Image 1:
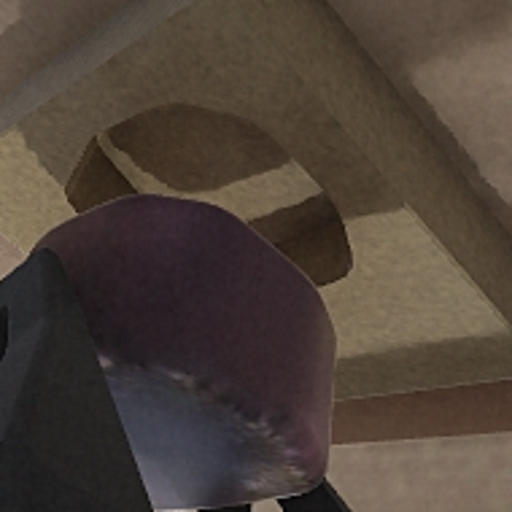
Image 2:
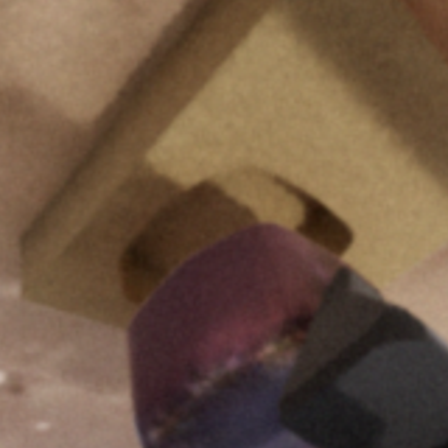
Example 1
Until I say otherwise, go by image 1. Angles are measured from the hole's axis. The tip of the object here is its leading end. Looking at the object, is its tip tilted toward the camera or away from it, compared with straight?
away
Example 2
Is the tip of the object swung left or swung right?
It's swung left.
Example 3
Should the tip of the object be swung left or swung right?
It should be swung right.
